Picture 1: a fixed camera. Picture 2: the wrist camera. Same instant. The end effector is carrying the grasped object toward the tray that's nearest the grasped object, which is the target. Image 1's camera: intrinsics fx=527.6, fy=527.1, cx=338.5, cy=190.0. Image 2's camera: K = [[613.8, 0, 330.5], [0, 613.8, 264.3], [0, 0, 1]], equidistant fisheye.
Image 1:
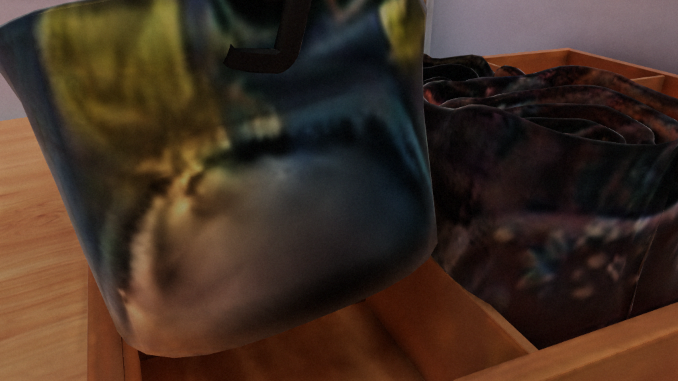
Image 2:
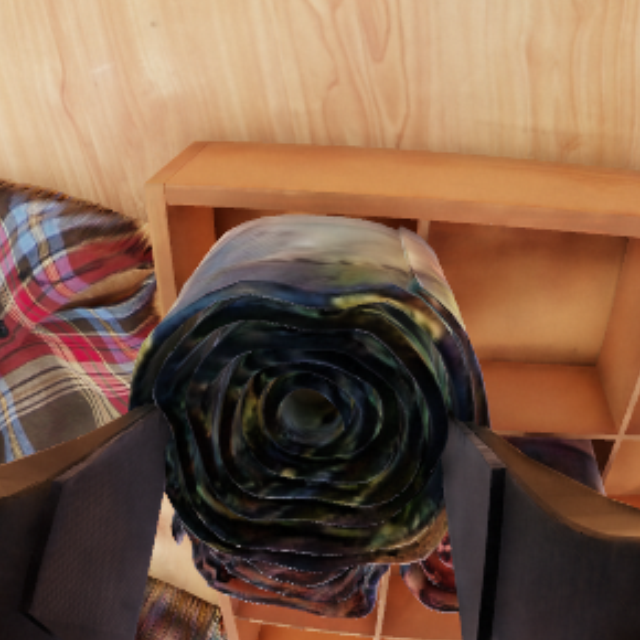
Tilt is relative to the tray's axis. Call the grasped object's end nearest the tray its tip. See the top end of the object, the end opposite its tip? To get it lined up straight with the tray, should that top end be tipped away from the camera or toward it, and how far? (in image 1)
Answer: Toward the camera, 3 degrees.
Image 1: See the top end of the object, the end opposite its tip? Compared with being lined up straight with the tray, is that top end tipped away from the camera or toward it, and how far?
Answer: Away from the camera, 3 degrees.
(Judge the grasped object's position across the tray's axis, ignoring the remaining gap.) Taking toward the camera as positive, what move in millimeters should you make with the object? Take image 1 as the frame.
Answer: 10.8 mm
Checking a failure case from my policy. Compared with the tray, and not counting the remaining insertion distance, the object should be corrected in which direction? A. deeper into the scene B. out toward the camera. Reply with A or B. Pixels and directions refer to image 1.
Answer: B
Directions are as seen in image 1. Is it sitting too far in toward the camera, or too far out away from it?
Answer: Too far out away from it
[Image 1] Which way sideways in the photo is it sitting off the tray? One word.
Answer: left
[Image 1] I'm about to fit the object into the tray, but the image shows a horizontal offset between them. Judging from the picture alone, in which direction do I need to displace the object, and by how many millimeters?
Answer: Right, 5.8 mm.
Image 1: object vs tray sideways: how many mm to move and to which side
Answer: 5.8 mm, right
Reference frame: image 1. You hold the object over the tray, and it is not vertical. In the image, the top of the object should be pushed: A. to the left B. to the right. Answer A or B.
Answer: B
